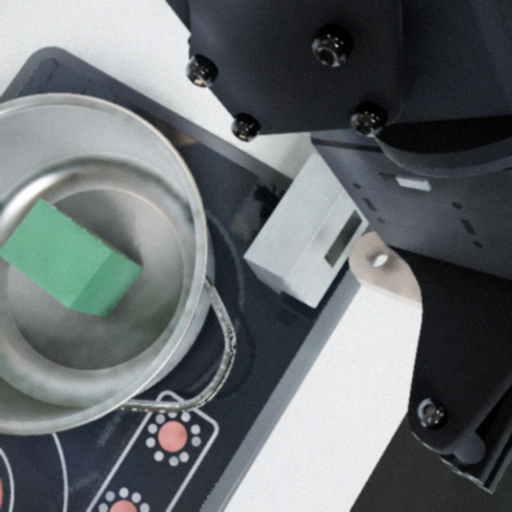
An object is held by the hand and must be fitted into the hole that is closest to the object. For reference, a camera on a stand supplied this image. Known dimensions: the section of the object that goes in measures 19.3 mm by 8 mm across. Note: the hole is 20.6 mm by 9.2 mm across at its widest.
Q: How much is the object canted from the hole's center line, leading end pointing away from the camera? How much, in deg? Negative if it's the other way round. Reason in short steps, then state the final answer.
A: Leading end at (355, 250)
10 mm back along its center line: (380, 261)
If it were straight, that would be at (380, 261)
The difference has a component of 0.2 px farther from the camera
At about 1.25 px/mm, that's 0.2 / 1.25 = 0.2 mm
Its back end leans asin(0.2 / 10) = 1° that way, so its leading end points closer to the camera
Answer: -1
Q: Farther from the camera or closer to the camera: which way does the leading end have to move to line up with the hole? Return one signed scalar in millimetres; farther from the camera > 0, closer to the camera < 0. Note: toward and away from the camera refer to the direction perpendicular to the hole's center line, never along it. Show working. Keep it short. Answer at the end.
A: Leading end at (355, 250), hole at (343, 238)
Gap along the axis ≈ 5.6 mm
Pushed straight in, it lands at (342, 244)
Its miss has a component of 1.3 px farther from the camera
Scale that way ≈ 1.36 px/mm
Offset = 1.3 / 1.36 = 1.0 mm
Answer: -1.0
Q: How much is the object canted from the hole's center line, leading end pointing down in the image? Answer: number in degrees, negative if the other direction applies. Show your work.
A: Leading end at (355, 250)
10 mm back along its center line: (380, 261)
If it were straight, that would be at (380, 261)
The difference has a component of 0.1 px up in the image
At about 2.98 px/mm, that's 0.1 / 2.98 = 0.0 mm
Its back end leans asin(0.0 / 10) = 0° that way
Answer: 0
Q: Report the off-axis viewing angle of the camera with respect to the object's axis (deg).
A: 64°
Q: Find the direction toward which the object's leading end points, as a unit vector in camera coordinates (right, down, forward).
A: [-0.73, -0.37, 0.57]
